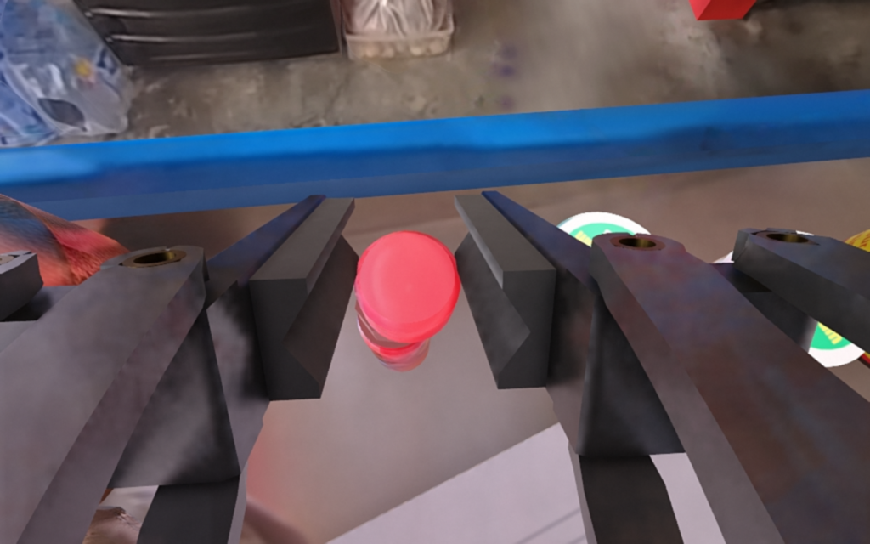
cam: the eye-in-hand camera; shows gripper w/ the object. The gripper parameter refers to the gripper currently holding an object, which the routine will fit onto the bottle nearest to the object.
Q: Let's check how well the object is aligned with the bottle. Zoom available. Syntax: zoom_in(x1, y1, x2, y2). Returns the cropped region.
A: zoom_in(330, 230, 510, 410)
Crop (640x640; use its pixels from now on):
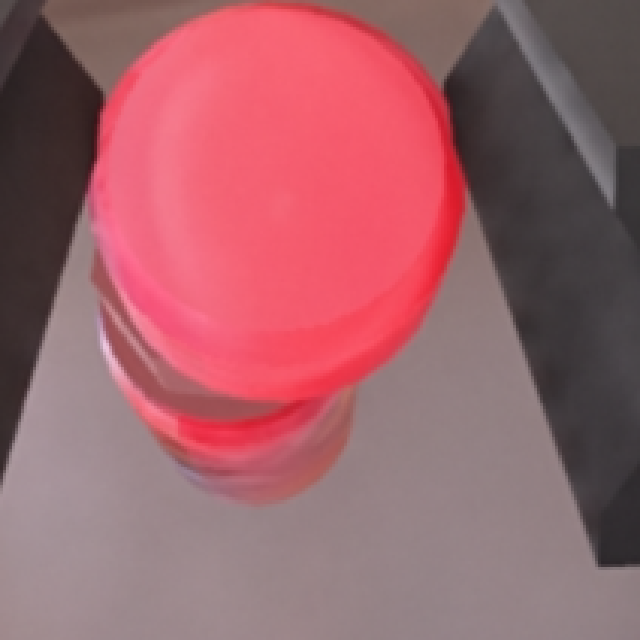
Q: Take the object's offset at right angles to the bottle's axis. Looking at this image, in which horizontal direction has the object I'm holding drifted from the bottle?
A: To the right.
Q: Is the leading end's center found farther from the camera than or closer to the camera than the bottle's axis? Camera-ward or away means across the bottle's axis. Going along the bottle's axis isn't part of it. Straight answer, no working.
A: closer
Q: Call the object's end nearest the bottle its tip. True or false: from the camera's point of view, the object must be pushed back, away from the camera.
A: True
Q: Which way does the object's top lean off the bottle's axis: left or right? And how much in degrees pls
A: right, 1°
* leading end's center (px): (279, 234)
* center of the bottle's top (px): (217, 244)
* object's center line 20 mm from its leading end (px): (277, 161)
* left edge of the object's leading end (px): (111, 262)
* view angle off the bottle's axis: 16°
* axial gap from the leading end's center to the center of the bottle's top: 9 mm
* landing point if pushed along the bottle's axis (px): (281, 260)
